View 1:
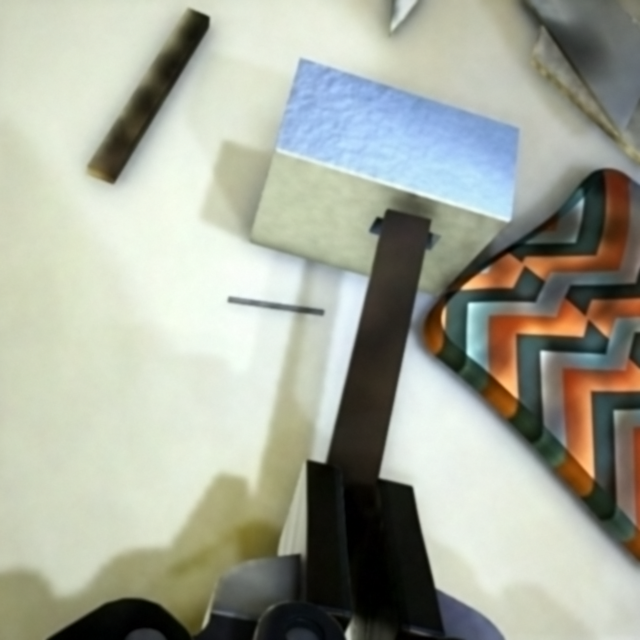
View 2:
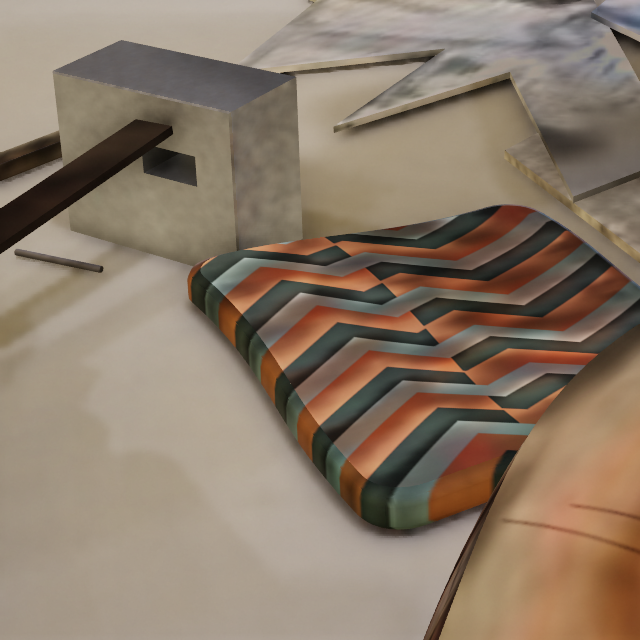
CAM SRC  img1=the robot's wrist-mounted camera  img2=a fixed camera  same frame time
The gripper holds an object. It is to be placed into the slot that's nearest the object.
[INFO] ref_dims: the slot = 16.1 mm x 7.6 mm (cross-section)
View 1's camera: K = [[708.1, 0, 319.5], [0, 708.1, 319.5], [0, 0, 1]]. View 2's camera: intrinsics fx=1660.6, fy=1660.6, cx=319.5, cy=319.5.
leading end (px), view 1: (408, 214)
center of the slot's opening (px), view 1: (404, 233)
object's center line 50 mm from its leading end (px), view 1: (362, 432)
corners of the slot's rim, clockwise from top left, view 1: (376, 216), (442, 235), (430, 250), (367, 232)
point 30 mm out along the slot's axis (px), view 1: (384, 349)
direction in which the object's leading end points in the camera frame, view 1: [0.22, -0.93, 0.30]
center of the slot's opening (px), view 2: (169, 164)
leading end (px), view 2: (155, 126)
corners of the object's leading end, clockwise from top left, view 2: (137, 118), (171, 125), (173, 134), (138, 126)
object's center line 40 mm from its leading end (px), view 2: (39, 205)
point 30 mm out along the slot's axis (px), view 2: (84, 211)
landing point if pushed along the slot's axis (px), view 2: (158, 124)
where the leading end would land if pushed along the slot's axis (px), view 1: (409, 210)
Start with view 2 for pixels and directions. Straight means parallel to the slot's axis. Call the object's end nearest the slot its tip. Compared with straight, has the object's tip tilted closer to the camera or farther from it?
Closer to the camera.
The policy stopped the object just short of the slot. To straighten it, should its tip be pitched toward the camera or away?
Its tip should be pitched away from the camera.
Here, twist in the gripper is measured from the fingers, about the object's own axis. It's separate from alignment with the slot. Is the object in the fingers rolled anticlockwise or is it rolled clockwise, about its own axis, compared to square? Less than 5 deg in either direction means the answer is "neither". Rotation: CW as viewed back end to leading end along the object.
neither
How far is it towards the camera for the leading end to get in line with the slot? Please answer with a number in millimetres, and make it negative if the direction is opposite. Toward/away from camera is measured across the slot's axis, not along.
-3.3
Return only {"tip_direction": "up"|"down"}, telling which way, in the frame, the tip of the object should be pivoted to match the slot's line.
{"tip_direction": "down"}
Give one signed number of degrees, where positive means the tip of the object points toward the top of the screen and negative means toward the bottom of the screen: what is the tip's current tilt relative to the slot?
5
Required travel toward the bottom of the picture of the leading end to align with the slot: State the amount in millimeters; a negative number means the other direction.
9.4
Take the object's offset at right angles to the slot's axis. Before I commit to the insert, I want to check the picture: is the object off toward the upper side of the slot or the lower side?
It's off toward the upper side in the picture.
